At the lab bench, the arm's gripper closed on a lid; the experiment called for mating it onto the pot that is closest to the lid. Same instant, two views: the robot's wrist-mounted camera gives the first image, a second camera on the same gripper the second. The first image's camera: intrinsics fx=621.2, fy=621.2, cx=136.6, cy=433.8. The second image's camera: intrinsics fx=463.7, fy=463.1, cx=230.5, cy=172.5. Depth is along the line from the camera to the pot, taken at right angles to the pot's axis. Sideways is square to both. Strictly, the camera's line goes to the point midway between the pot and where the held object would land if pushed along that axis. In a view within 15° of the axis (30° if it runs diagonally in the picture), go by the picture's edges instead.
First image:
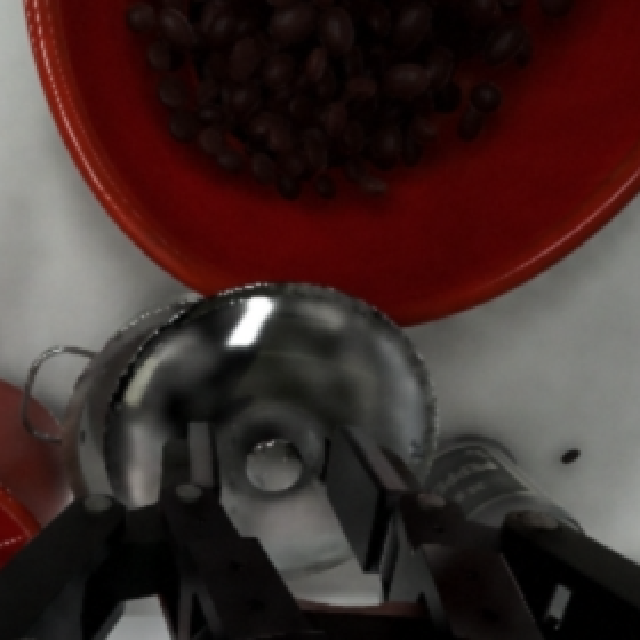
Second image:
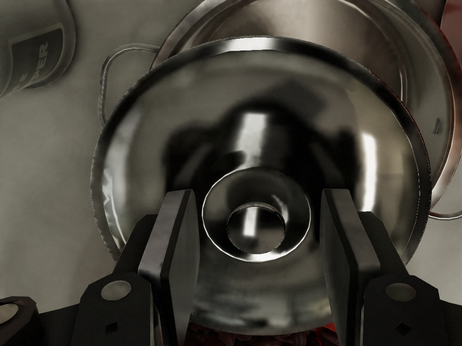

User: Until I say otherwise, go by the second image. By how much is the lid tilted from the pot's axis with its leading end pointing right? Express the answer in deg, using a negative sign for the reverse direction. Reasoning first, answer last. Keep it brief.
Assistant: Leading end at [256, 207]
10 mm back along its center line: [256, 226]
If it were straight, that would be at [255, 227]
The difference has a component of 1.0 px right
At about 3.87 px/mm, that's 1.0 / 3.87 = 0.3 mm
Its back end leans asin(0.3 / 10) = 2° that way, so its leading end points left
Answer: -2
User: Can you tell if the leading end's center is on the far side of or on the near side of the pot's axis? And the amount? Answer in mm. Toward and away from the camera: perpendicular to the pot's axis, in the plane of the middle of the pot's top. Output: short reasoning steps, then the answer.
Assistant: The second image: leading end at [256, 207], pot at [297, 140]
The first image: leading end at [267, 448], pot at [214, 449]
Let g be the gap along the axis, d the offset away from the second image's camera, and s the offset to the right in the second image
s ≈ -11.8 mm
In the second image it looks 17.3 mm out along the axis: 0.37 g + 0.92 d + 0.1 s = 17.3
In the first image it looks 3.1 mm out along the axis: 0.44 g - 0.86 d - 0.26 s = 3.1
Solving: g = 22.0 mm, d = 11.2 mm
Answer: far side, 11.2 mm
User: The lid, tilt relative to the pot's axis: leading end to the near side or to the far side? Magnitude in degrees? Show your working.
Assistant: If it were straight, the lid would be seen about 30° from end-on
It's seen about 30° from end-on
Its back end leans 30 - 30 = 0°
Answer: 0°
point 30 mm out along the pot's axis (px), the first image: [226, 495]
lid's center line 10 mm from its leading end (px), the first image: [273, 464]
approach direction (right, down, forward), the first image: [0.01, -0.41, 0.91]
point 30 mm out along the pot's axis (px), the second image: [301, 185]
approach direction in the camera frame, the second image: [0.09, -0.44, 0.90]
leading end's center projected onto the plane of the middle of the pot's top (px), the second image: [259, 173]
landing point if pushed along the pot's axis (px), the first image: [254, 418]
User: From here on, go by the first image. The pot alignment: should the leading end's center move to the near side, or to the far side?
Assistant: far side
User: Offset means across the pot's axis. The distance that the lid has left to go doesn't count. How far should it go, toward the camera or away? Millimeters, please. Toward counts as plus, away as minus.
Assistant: -6.0 mm
